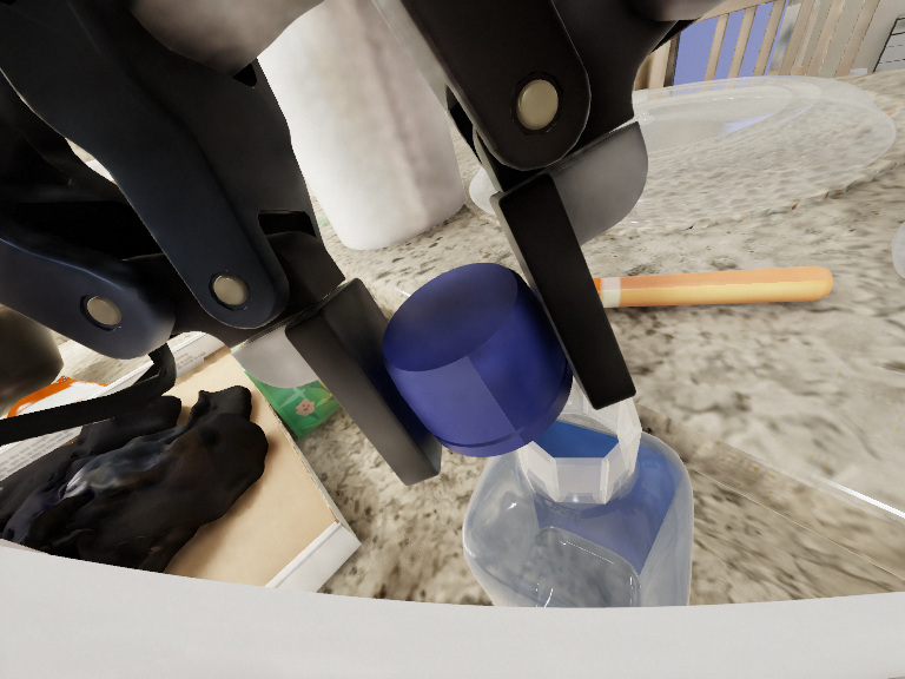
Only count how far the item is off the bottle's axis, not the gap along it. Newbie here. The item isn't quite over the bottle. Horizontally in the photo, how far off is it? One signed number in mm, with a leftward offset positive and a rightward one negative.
+14.7 mm

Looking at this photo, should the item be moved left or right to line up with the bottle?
It should be moved right.

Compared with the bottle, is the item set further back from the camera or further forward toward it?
Further back

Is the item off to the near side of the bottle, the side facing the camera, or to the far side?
far

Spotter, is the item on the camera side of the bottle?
No

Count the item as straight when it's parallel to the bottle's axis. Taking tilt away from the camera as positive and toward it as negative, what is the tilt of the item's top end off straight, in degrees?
-2°

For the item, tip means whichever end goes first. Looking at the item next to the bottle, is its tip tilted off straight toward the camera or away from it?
Its tip is tilted off away from the camera.

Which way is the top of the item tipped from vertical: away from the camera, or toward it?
toward

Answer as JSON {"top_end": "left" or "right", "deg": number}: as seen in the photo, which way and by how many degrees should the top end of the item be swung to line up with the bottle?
{"top_end": "right", "deg": 12}
